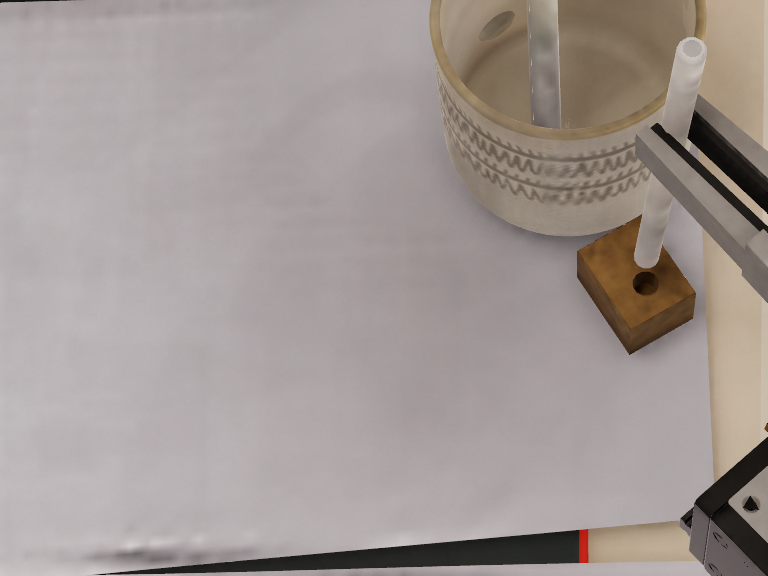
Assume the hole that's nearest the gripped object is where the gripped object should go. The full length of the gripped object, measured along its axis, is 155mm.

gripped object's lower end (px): [646, 258]
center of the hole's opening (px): [645, 283]
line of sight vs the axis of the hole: 23°
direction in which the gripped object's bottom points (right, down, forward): [0.03, 0.34, 0.94]
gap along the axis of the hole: 14.2 mm
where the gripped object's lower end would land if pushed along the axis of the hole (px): [644, 275]
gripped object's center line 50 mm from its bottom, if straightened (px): [650, 192]
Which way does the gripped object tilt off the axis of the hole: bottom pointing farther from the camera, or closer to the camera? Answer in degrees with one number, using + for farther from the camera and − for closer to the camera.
+3
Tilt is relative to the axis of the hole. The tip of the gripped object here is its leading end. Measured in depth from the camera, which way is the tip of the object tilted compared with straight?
Away from the camera
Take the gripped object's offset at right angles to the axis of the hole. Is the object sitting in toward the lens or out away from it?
out
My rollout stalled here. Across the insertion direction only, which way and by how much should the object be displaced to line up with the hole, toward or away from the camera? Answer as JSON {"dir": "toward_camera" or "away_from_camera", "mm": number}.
{"dir": "toward_camera", "mm": 2.7}
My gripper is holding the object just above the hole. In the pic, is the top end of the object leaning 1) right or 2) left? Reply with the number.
1
